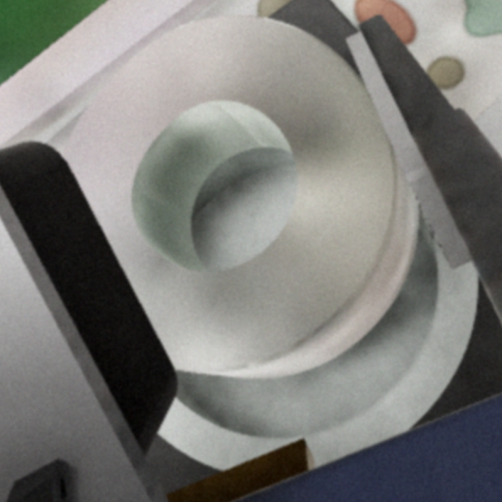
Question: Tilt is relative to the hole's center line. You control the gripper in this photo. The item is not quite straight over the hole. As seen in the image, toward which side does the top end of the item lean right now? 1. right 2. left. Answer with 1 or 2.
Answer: 2
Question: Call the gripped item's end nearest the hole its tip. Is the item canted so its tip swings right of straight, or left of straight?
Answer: Right
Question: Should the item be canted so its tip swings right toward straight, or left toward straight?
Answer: Left
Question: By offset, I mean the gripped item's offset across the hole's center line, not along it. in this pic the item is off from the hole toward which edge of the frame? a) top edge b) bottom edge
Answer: a
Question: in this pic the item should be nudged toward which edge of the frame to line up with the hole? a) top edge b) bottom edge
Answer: b
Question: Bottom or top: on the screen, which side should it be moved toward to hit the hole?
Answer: bottom
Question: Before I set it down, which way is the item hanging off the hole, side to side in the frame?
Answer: Left
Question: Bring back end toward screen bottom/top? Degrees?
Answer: Toward screen top, 6°
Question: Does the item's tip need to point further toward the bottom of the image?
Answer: Yes
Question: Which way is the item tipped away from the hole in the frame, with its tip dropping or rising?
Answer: rising
